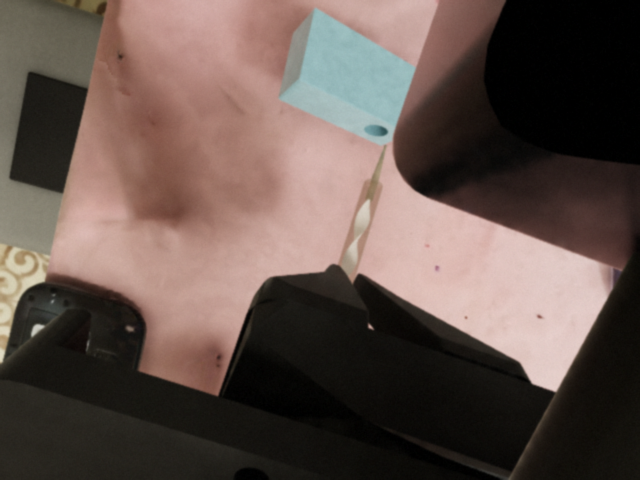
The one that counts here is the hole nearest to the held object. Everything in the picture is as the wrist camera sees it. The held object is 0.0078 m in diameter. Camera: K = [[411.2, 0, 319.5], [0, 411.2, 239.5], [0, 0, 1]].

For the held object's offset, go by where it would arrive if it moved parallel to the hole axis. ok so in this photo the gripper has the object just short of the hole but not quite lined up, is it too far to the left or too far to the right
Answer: too far to the right

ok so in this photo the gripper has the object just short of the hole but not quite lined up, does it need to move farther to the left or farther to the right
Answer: farther to the left

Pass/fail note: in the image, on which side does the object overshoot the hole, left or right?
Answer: Right

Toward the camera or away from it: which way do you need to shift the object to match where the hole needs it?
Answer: Toward

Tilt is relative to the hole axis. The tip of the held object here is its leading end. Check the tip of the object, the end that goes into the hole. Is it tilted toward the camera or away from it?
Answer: Away from it

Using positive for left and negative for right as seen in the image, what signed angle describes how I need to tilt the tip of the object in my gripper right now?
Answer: 7°

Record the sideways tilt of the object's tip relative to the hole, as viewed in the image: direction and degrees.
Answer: Right, 7°

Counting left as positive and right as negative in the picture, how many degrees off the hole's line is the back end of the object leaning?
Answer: 7°
